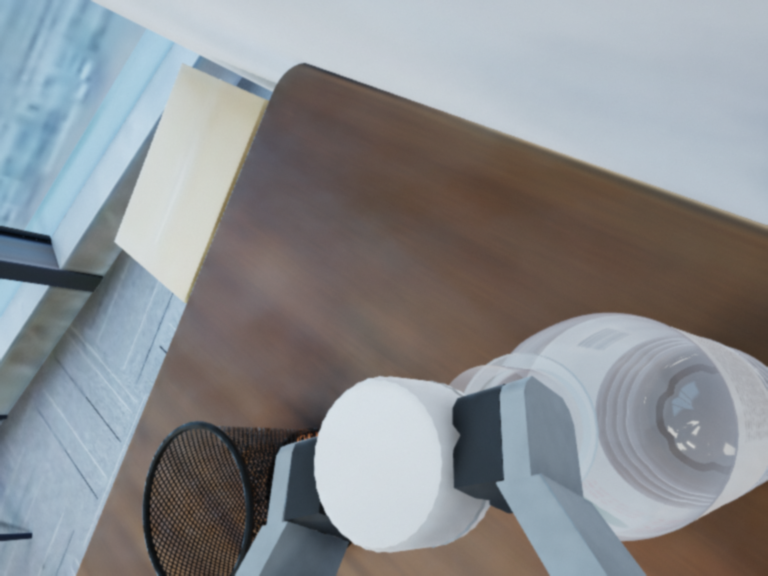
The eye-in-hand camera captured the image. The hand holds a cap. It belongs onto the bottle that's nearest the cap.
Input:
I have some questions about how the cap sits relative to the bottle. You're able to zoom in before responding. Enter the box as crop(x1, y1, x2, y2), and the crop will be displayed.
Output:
crop(320, 236, 660, 576)
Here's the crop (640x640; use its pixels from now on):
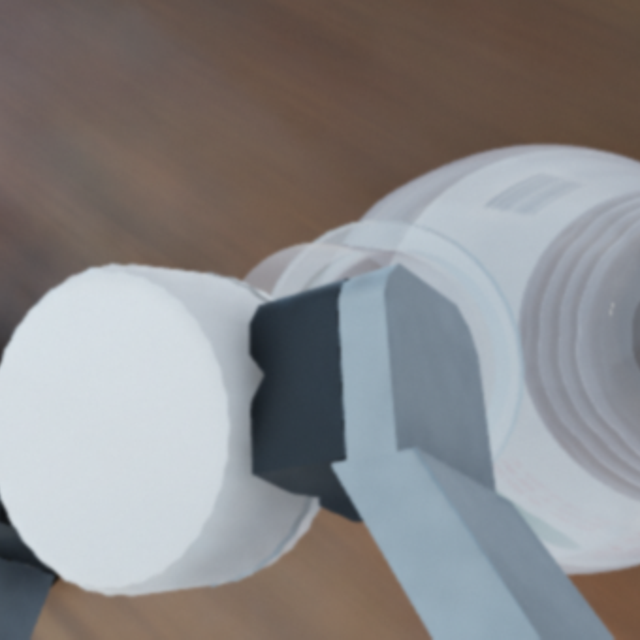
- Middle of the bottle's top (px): (377, 361)
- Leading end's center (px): (206, 424)
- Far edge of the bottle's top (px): (256, 373)
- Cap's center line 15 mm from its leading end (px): (119, 424)
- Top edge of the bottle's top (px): (359, 221)
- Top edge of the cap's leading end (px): (197, 276)
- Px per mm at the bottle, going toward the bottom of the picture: 8.8
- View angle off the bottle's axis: 26°
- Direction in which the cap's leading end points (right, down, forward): [0.61, 0.20, 0.77]
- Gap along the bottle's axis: 22.8 mm
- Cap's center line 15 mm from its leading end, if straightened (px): (119, 434)
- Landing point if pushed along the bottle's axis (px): (313, 412)
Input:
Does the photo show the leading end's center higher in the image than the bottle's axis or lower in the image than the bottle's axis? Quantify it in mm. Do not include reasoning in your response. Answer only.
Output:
Lower, 5.2 mm
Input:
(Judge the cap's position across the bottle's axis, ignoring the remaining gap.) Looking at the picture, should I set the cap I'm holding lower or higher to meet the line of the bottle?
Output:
higher
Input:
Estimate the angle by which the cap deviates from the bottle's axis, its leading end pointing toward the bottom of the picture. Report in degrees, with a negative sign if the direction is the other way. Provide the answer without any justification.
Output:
3
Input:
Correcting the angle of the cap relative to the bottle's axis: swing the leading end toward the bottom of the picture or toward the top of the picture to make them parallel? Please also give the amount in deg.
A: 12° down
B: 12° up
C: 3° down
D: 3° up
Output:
D
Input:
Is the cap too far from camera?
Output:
Yes
